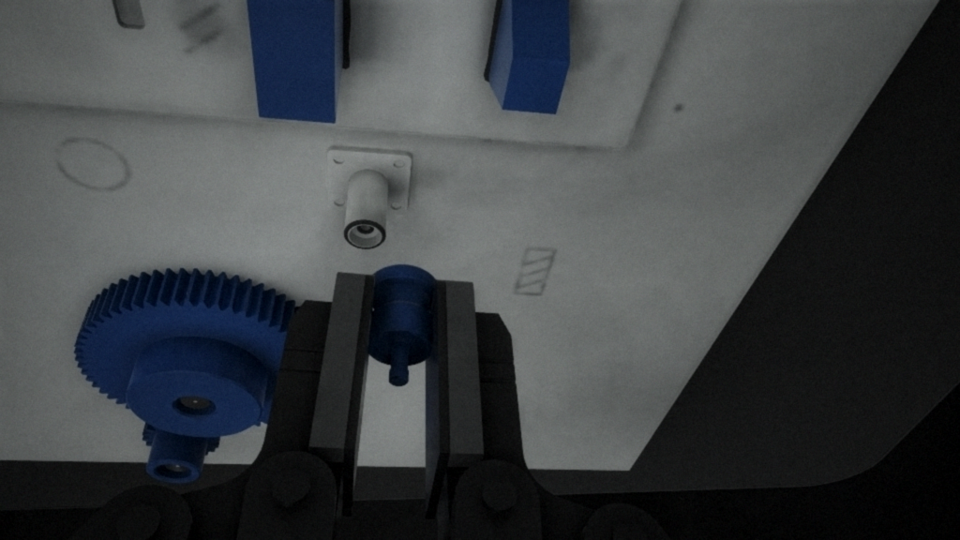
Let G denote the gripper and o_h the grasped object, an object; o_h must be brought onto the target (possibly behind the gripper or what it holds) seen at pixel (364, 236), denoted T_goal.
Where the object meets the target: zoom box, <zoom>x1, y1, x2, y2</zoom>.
<zoom>270, 170, 530, 430</zoom>
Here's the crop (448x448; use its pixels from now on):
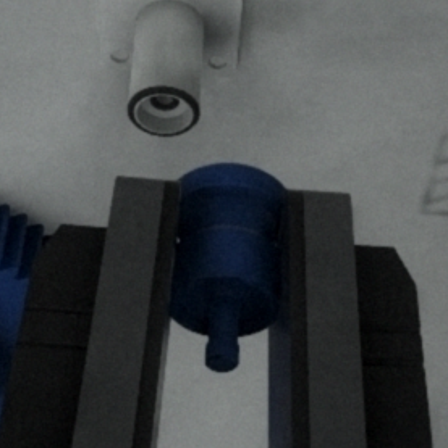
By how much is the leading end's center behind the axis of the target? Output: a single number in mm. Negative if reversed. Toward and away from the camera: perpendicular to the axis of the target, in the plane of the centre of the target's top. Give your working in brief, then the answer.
Leading end at x=229, y=199, target at x=163, y=114
Gap along the axis ≈ 11.2 mm
Pushed straight on, it lands at x=231, y=125
Its miss has a component of 7.8 px away from the viewer
Scale that way ≈ 5.76 px/mm
Offset = 7.8 / 5.76 = 1.4 mm
So: 1.4
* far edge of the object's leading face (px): x=226, y=235
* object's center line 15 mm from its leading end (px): x=224, y=310
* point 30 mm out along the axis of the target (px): x=147, y=330
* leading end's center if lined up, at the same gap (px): x=158, y=188
